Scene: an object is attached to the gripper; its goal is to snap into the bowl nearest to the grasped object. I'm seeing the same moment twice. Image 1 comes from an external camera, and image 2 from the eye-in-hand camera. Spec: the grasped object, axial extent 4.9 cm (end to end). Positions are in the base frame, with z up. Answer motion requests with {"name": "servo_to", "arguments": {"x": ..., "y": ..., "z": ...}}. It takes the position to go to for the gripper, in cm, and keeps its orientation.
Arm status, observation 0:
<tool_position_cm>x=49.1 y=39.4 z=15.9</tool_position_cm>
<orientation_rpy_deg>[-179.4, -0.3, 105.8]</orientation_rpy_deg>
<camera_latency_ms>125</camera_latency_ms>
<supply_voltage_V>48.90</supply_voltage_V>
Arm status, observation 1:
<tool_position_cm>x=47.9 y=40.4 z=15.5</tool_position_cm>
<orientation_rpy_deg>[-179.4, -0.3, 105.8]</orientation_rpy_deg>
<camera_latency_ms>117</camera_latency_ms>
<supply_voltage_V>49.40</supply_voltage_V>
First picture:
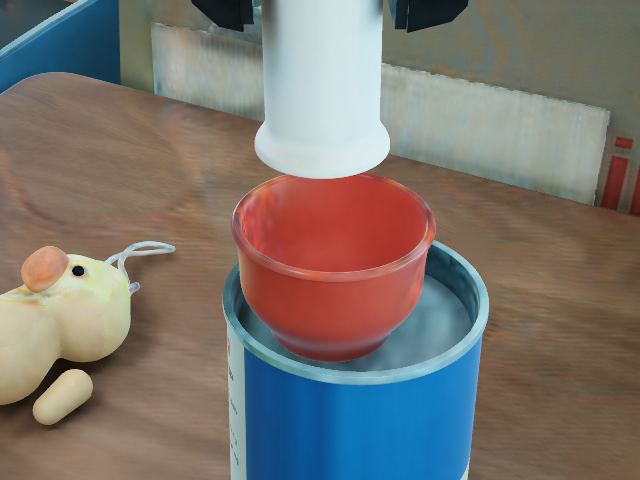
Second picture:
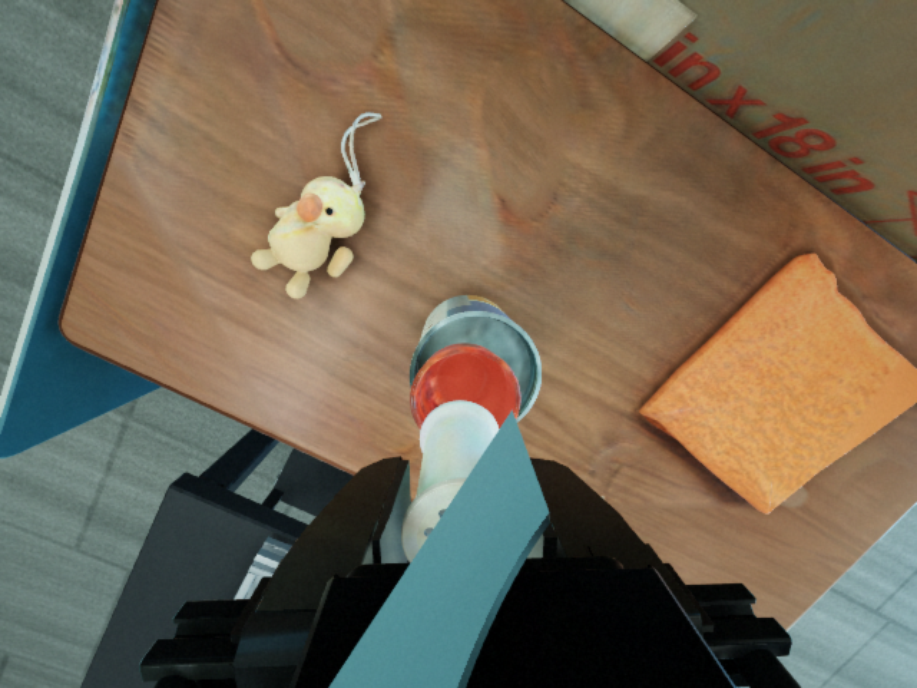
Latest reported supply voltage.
49.40 V
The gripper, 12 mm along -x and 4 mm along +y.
{"name": "servo_to", "arguments": {"x": 46.7, "y": 40.8, "z": 15.5}}
